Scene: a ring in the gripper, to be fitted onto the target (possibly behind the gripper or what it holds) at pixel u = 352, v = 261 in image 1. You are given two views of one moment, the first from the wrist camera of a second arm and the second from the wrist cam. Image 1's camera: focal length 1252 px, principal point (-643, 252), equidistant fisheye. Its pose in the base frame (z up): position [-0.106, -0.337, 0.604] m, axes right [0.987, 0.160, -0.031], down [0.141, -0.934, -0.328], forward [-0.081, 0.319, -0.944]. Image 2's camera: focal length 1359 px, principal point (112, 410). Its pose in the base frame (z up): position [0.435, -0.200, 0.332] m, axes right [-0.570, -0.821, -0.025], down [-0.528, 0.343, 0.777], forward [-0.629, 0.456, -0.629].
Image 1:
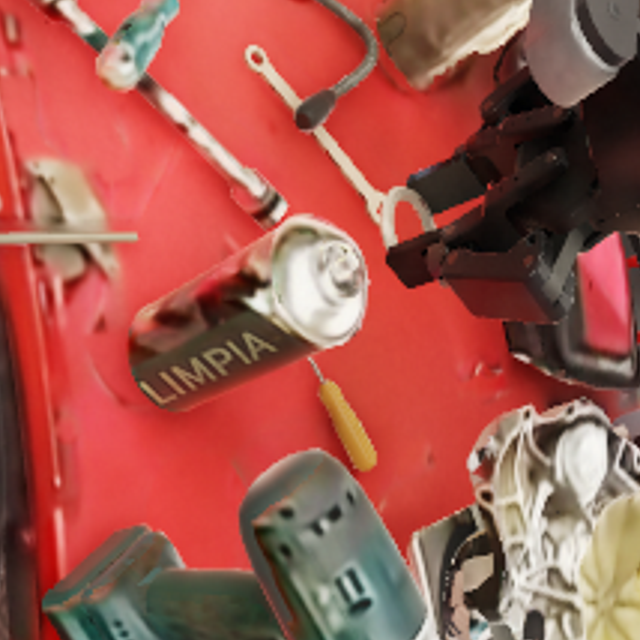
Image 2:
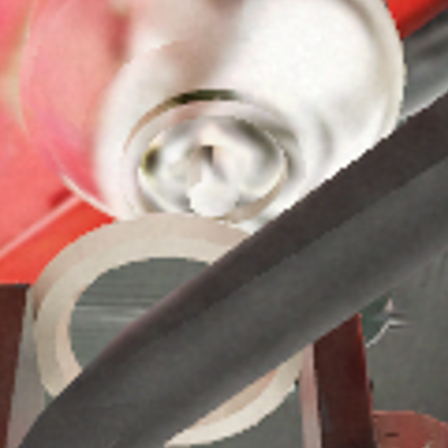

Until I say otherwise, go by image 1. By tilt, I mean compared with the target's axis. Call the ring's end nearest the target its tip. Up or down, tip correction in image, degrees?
Down 6.7°

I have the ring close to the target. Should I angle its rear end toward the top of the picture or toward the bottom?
Top

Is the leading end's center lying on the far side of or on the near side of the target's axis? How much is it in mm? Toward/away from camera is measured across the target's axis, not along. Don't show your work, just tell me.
8.7 mm to the far side

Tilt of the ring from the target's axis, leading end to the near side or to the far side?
Near side

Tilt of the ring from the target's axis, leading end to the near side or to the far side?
Near side
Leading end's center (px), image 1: (405, 233)
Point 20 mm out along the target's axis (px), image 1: (378, 246)
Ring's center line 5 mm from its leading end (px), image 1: (413, 230)
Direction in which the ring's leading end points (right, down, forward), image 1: [-0.08, 0.24, 0.97]
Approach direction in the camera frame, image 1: [0.03, 0.33, 0.94]
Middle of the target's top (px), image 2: (213, 197)
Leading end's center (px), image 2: (168, 323)
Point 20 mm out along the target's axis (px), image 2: (216, 287)
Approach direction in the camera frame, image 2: [0.02, -0.78, 0.63]
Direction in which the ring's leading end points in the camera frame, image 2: [0.04, -0.68, 0.73]
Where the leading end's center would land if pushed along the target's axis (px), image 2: (168, 174)
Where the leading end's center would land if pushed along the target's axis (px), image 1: (363, 256)

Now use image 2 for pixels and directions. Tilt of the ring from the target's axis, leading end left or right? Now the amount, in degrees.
0.6 degrees right

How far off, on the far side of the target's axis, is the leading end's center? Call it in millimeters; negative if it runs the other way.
-5.1

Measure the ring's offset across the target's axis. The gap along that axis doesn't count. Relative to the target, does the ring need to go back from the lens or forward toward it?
Back from the lens, 5.1 mm.
